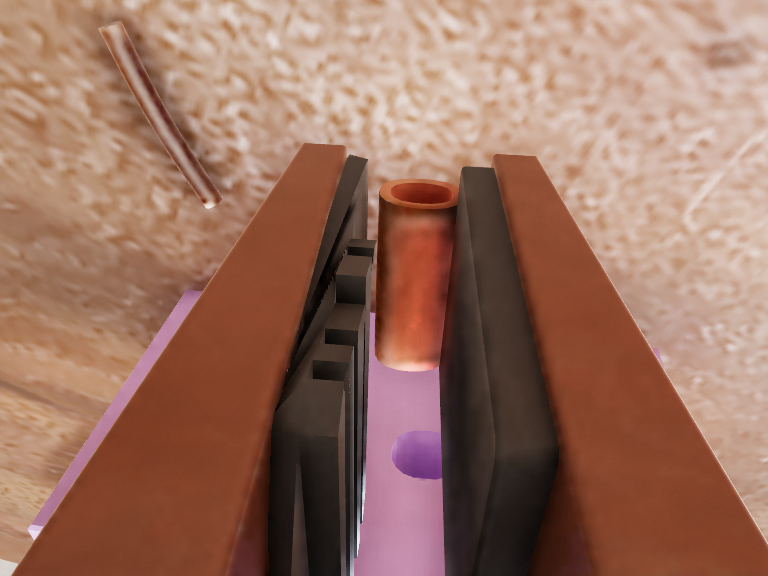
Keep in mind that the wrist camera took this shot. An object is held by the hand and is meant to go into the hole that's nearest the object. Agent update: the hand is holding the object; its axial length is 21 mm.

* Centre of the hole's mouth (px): (425, 454)
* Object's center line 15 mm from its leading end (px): (418, 241)
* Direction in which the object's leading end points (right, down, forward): [-0.03, 0.83, 0.55]
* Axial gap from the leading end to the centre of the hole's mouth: 25.7 mm
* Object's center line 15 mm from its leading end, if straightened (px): (418, 247)
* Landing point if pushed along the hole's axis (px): (400, 479)
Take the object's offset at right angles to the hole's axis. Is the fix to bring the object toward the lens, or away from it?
Away from the lens, 5.0 mm.
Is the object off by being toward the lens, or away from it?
Toward the lens, 5.0 mm.
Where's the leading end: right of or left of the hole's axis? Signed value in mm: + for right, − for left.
-3.4
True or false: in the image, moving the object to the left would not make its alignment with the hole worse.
False
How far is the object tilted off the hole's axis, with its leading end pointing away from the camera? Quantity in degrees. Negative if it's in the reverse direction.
-4.6
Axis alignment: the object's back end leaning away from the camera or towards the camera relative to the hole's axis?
Away
